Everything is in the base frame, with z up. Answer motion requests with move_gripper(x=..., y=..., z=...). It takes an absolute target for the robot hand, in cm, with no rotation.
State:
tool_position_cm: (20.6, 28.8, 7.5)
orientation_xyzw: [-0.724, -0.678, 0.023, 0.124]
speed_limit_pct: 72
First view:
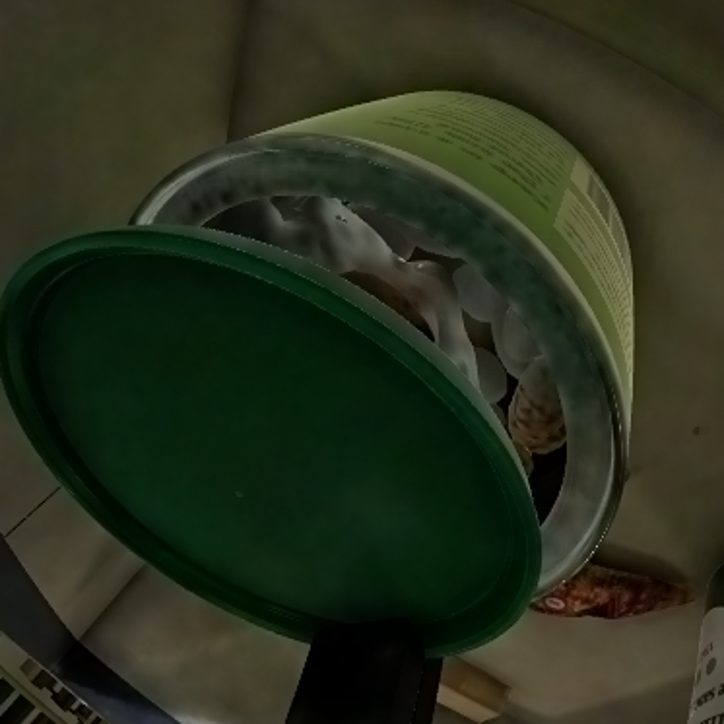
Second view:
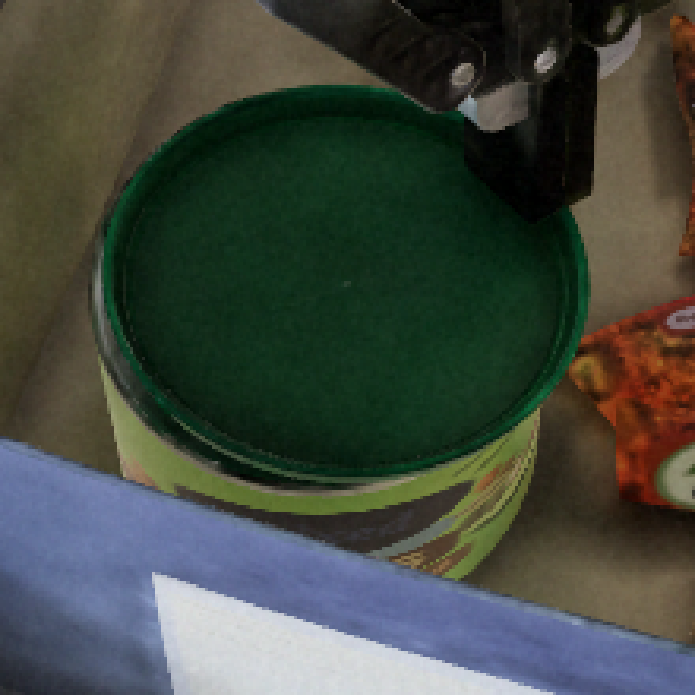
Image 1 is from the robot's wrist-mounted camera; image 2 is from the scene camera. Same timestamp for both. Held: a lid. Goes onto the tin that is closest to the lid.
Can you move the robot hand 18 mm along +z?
move_gripper(x=20.6, y=28.8, z=9.3)
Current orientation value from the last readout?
[-0.724, -0.678, 0.023, 0.124]
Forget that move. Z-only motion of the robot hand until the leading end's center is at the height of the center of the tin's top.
move_gripper(x=20.6, y=28.8, z=6.5)
